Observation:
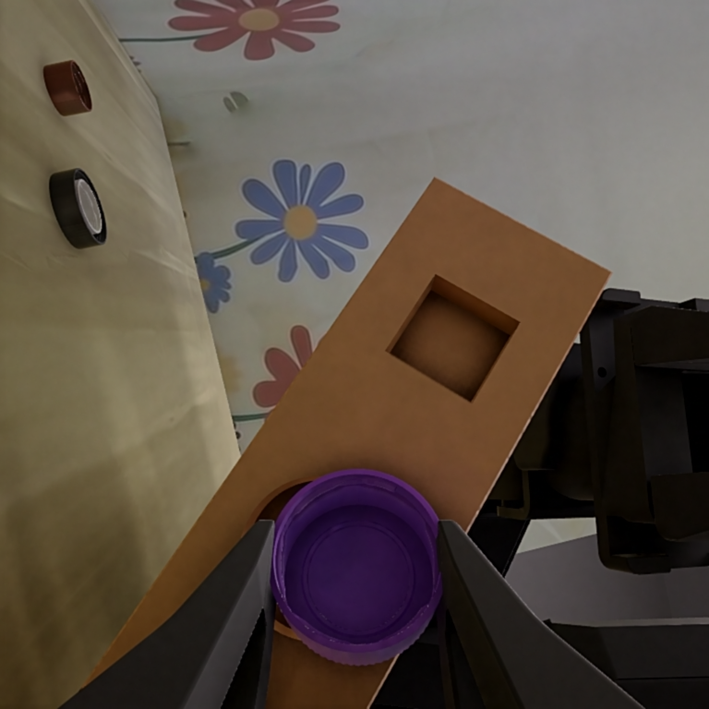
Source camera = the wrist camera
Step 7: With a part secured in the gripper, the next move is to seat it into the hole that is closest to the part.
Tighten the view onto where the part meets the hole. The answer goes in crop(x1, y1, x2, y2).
crop(220, 319, 610, 709)
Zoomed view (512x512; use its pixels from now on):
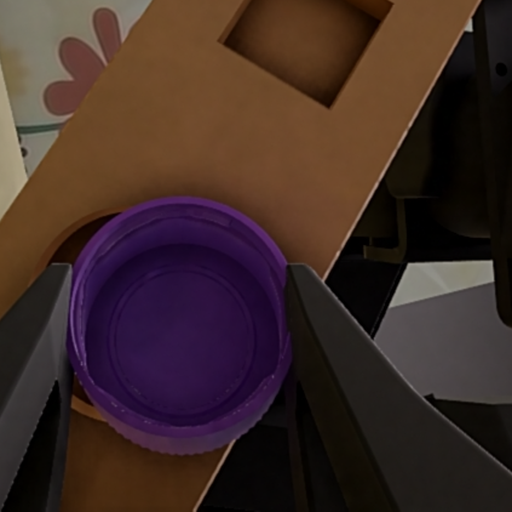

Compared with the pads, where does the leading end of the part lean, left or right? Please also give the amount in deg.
0°

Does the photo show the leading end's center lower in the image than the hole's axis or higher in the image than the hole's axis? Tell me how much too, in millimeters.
Lower, 3.8 mm

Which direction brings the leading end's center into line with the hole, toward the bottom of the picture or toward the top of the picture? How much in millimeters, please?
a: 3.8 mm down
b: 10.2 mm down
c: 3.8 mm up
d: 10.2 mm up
c

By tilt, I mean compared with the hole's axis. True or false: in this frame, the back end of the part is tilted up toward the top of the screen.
True
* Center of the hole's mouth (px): x=126, y=310
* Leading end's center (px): x=182, y=339
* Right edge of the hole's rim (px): x=229, y=310
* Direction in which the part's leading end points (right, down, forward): [0.02, 0.57, 0.82]

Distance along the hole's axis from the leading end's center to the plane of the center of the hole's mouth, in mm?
Hard to tell from nearly end-on: roughly 9 to 23 mm. A look from the side would settle it.
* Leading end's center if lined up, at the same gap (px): x=121, y=312
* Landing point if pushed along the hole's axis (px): x=181, y=335
